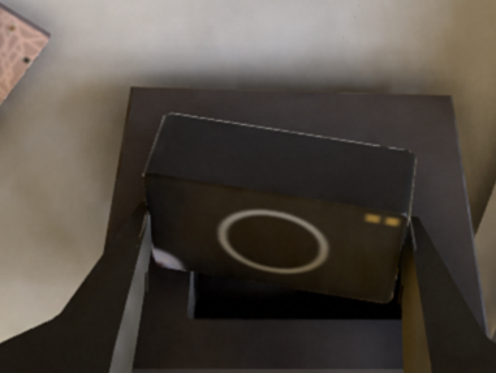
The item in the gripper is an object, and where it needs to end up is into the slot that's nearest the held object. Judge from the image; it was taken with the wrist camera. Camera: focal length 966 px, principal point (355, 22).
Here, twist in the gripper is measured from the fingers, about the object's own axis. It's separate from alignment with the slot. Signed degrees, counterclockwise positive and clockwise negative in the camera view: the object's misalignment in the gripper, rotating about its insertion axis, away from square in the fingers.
-7.9°
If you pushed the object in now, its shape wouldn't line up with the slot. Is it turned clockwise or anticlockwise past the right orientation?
It's turned clockwise past it.
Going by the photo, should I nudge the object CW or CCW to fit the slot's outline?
Nudge it 10.0° CCW.
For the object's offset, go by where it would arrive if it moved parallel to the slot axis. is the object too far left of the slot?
yes
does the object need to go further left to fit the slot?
no
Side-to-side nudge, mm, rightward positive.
4.9 mm
